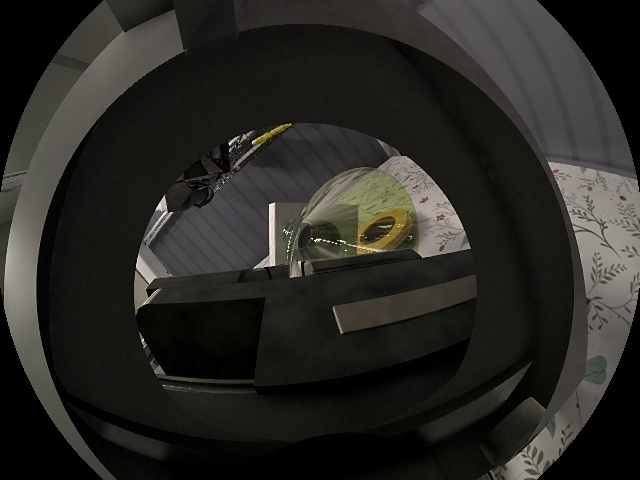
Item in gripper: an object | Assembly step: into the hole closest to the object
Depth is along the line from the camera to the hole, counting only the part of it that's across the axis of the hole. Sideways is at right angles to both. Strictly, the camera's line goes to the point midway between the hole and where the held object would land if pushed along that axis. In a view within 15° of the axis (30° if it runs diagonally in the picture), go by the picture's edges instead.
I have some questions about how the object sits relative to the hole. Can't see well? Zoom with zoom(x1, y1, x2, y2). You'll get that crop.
zoom(190, 170, 370, 350)
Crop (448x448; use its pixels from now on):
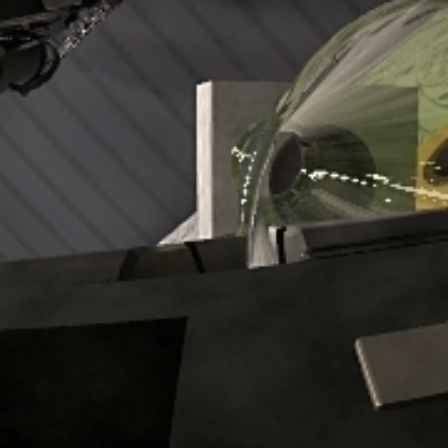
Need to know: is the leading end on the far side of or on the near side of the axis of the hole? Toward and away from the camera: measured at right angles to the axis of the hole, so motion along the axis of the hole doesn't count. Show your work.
Leading end at (270,162), hole at (324,181)
Gap along the axis ≈ 7.8 mm
Pushed straight in, it lands at (265,160)
Its miss has a component of 62.9 px to the near side
Scale that way ≈ 2.74 px/mm
Offset = 62.9 / 2.74 = 23.0 mm
Answer: near side
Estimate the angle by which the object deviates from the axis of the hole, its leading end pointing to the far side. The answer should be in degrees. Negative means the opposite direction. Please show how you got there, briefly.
If it were straight, the object would be seen about 15° from end-on
It's seen about 29° from end-on
Its tail end leans 29 - 15 = 14° to the far side, so its leading end points to the near side
Answer: -14
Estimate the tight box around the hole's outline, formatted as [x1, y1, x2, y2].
[269, 124, 376, 237]
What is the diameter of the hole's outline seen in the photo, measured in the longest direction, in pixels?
114 px
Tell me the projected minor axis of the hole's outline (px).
106 px
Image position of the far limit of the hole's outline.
(372,200)
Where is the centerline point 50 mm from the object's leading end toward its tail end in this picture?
(362,195)
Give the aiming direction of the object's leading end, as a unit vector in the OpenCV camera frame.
[-0.54, -0.18, 0.82]
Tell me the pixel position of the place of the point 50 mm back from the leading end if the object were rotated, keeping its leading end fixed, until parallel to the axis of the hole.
(320,182)
